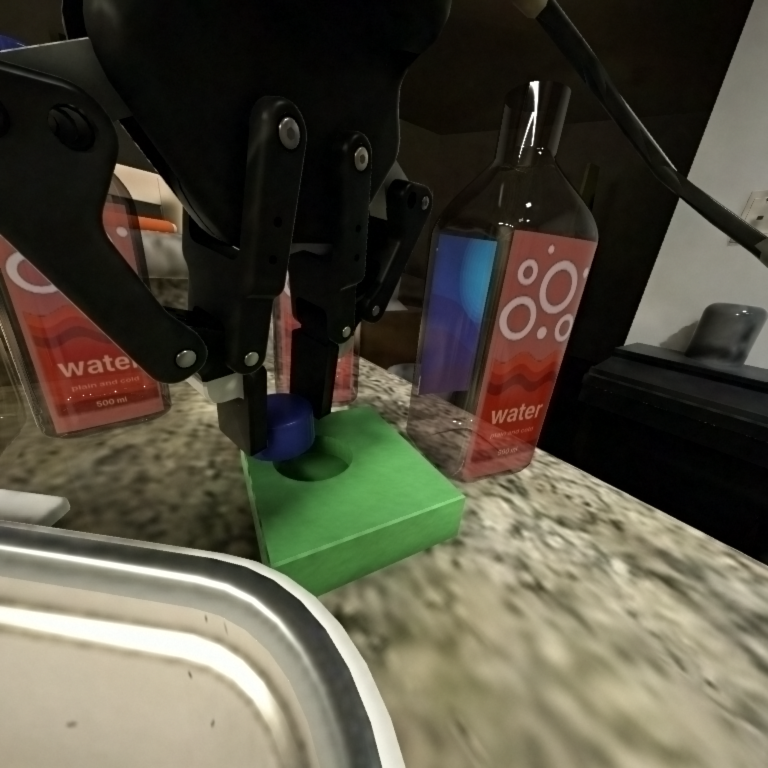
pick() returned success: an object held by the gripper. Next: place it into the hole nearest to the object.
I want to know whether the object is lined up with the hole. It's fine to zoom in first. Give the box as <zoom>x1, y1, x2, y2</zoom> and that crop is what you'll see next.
<zoom>160, 310, 410, 560</zoom>
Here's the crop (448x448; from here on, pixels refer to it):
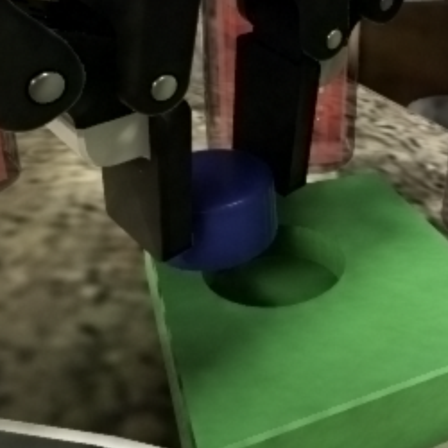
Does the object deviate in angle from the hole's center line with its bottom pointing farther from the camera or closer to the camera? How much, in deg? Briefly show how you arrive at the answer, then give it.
If it were straight, the object would be seen about 59° from end-on
It's seen about 55° from end-on
Its tail end leans 59 - 55 = 4° closer to the camera, so its bottom points farther from the camera
Final answer: Farther, 4°
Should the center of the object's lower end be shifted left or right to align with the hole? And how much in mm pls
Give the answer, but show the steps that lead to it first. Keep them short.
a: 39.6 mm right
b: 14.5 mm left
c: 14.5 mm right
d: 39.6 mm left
Bottom at (215, 231), hole at (275, 261)
Gap along the axis ≈ 3.4 mm
Pushed straight in, it lands at (215, 242)
Its miss has a component of 59.4 px left
Scale that way ≈ 4.11 px/mm
Offset = 59.4 / 4.11 = 14.5 mm
Final answer: c
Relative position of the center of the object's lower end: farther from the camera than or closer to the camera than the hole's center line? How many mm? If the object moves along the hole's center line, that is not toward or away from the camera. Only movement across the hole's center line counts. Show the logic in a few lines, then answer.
Bottom at (215, 231), hole at (275, 261)
Gap along the axis ≈ 3.4 mm
Pushed straight in, it lands at (215, 242)
Its miss has a component of 22.9 px farther from the camera
Scale that way ≈ 2.22 px/mm
Offset = 22.9 / 2.22 = 10.3 mm
Final answer: Farther, 10.3 mm
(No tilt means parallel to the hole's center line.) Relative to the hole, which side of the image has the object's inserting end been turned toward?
Right
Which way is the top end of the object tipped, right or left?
It's tipped left.
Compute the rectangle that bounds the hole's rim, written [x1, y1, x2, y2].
[201, 224, 345, 307]
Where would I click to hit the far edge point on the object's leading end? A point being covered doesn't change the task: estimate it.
(216, 198)
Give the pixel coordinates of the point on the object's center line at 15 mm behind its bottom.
(210, 181)
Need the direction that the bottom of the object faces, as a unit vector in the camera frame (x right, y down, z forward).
[-0.06, 0.90, 0.43]
